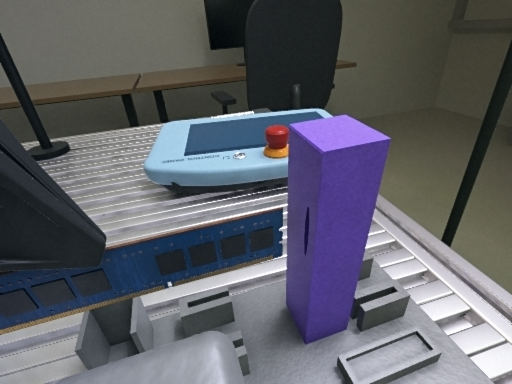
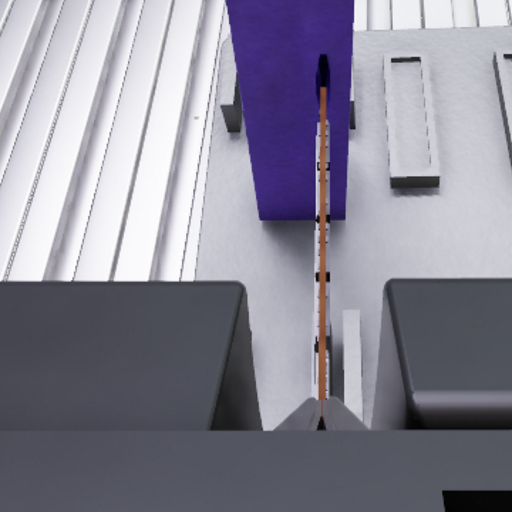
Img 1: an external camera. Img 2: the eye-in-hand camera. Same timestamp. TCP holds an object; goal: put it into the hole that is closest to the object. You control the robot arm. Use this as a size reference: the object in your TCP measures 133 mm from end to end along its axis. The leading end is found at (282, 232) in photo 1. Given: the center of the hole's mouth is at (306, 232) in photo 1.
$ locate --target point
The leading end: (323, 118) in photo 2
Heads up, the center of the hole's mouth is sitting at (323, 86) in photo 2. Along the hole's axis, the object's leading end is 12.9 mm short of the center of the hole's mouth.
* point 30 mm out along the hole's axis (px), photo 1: (248, 248)
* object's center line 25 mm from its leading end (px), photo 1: (230, 246)
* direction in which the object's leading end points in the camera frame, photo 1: [0.95, -0.20, 0.23]
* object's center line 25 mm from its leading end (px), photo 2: (323, 207)
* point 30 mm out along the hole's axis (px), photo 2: (322, 184)
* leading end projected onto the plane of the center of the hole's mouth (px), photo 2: (323, 78)
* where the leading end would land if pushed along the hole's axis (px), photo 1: (307, 226)
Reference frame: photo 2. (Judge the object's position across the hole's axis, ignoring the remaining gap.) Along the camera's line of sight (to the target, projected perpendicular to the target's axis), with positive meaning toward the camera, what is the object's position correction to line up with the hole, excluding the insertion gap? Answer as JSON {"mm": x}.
{"mm": -4}
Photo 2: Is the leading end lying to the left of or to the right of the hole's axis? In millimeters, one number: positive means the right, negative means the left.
0
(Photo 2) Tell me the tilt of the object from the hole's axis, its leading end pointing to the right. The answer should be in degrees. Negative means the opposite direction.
0
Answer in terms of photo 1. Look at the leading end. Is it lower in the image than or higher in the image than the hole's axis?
higher
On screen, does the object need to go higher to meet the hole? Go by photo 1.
No
